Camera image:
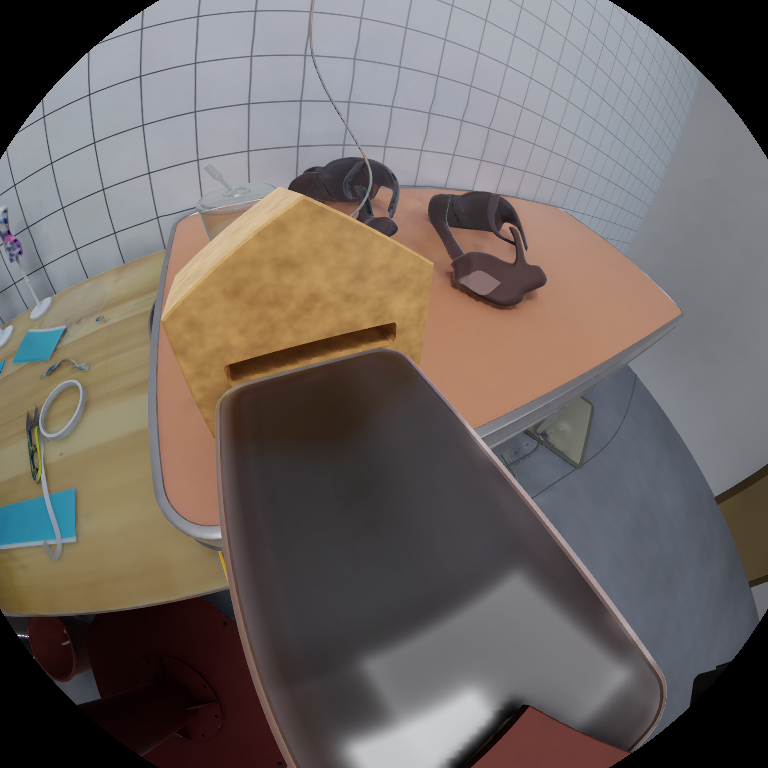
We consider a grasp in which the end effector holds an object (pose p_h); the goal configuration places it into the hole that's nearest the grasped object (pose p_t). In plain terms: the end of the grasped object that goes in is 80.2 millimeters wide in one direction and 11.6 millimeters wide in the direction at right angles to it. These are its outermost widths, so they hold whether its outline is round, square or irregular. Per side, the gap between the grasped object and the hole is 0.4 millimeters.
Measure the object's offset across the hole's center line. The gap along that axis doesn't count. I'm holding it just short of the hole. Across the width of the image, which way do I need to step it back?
To the right.
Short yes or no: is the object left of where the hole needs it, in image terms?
Yes
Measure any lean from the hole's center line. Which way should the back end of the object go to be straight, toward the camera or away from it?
Away from the camera, by 5°.
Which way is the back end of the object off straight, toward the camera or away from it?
Toward the camera, by 5°.
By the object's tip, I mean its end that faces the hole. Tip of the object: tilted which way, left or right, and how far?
3° to the right
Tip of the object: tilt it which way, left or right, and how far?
3° to the left
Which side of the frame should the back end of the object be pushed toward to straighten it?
Right
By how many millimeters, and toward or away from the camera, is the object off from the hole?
1 mm away from the camera.
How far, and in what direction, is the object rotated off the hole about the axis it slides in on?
2 degrees counterclockwise
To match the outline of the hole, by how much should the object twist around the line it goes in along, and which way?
Clockwise, 2°.
